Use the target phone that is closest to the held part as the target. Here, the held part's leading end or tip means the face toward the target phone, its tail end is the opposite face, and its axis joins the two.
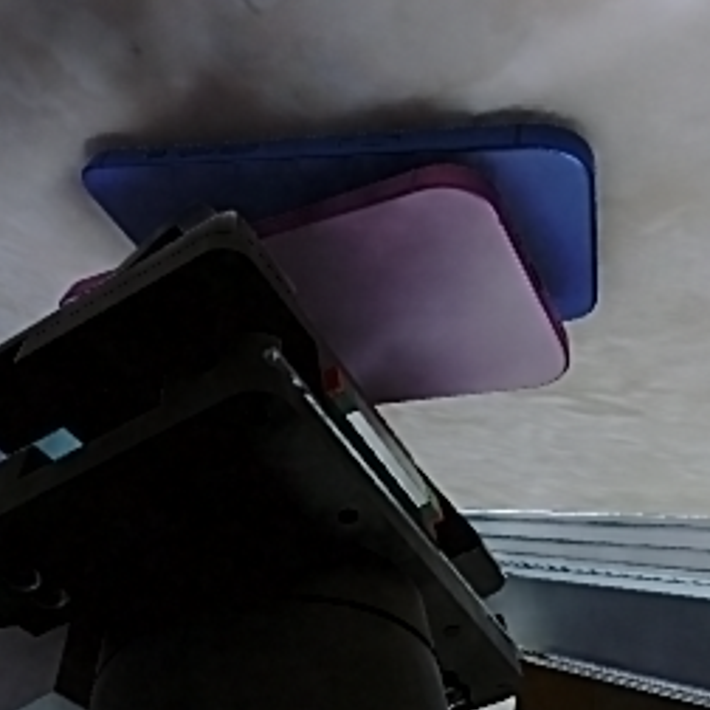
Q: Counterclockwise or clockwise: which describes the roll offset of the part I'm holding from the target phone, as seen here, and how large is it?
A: Counterclockwise, 15°.

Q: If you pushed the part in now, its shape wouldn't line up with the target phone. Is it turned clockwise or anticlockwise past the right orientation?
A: It's turned anticlockwise past it.

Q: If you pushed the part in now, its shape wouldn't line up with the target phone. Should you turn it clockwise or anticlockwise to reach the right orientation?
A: Turn it clockwise.

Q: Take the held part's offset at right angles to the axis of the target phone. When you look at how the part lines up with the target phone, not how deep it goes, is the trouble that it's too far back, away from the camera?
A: Yes

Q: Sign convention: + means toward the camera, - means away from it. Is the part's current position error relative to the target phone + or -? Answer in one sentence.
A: The error is -.

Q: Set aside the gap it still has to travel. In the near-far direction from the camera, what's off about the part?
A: It's too far from the camera.

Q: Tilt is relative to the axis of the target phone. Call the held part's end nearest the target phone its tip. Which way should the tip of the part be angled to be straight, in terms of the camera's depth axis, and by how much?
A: Toward the camera, 13°
